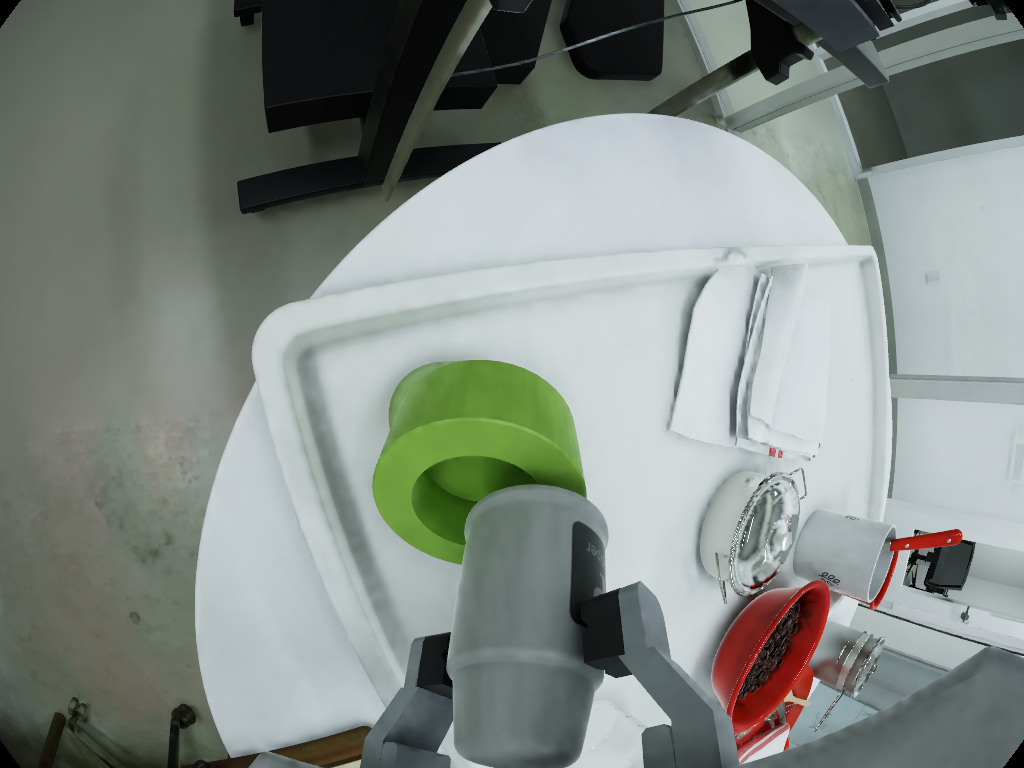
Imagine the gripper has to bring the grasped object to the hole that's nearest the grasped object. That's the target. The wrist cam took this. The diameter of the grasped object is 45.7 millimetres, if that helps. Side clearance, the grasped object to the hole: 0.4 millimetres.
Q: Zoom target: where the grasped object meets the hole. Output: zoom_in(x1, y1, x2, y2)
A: zoom_in(200, 248, 720, 768)
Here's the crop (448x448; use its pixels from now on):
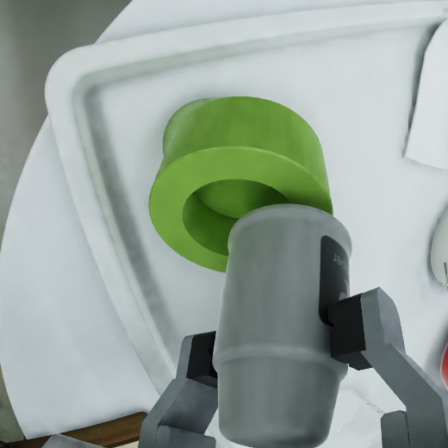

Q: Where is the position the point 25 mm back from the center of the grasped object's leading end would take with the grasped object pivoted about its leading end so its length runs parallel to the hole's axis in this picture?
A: (291, 304)

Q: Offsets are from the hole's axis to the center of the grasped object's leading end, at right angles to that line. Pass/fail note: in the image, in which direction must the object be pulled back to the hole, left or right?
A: Left

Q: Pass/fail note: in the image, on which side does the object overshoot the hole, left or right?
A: Right

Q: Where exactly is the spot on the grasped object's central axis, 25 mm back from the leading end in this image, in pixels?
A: (285, 303)

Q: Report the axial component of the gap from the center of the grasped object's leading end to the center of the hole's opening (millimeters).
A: 13.1

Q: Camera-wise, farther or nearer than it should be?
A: Nearer

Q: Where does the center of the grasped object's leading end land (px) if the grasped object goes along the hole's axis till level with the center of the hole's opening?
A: (288, 221)

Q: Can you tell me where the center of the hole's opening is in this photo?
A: (239, 222)

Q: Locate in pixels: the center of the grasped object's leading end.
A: (289, 247)

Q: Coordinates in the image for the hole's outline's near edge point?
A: (238, 178)

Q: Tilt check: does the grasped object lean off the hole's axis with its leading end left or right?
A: Right

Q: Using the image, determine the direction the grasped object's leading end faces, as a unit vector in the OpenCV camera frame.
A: [0.10, -0.49, 0.87]

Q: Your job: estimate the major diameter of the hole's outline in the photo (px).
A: 116

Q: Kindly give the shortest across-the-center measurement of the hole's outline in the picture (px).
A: 78
